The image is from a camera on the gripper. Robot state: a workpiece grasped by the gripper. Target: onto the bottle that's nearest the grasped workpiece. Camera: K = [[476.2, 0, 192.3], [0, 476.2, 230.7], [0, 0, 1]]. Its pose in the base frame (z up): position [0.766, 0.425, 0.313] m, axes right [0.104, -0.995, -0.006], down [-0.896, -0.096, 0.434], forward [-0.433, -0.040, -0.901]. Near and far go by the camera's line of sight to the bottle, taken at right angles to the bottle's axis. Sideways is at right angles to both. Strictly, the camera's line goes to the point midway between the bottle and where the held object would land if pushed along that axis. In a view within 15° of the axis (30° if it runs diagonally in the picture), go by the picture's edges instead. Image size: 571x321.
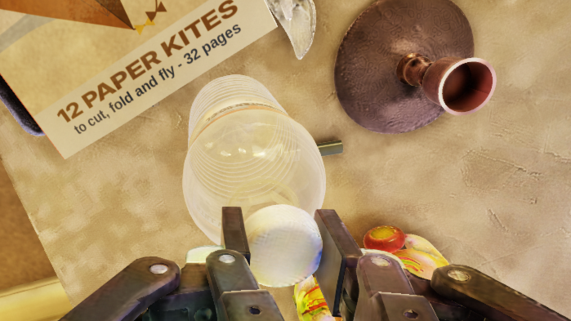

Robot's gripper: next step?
Tilt the workpiece's rear end 3.2 degrees right and 7.5 degrees towards the camera, pivoting on its leading end. Shift the workpiece 2 mm left and 2 mm towards the camera. Then guide it straight on.
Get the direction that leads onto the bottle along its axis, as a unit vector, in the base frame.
[0.00, 0.00, -1.00]
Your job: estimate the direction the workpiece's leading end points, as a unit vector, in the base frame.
[0.14, 0.01, -0.99]
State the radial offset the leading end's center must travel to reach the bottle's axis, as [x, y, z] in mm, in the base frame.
[0.7, 2.9, 0.0]
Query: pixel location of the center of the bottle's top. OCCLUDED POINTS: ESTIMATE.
[266, 226]
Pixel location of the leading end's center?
[277, 239]
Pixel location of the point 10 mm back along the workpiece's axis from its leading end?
[281, 256]
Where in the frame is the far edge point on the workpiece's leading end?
[287, 269]
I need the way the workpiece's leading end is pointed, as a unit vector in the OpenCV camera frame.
[0.01, -0.56, 0.83]
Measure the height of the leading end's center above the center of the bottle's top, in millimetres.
8 mm
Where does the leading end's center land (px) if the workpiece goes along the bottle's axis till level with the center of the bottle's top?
[274, 229]
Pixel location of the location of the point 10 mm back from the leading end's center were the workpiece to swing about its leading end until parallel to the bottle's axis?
[282, 252]
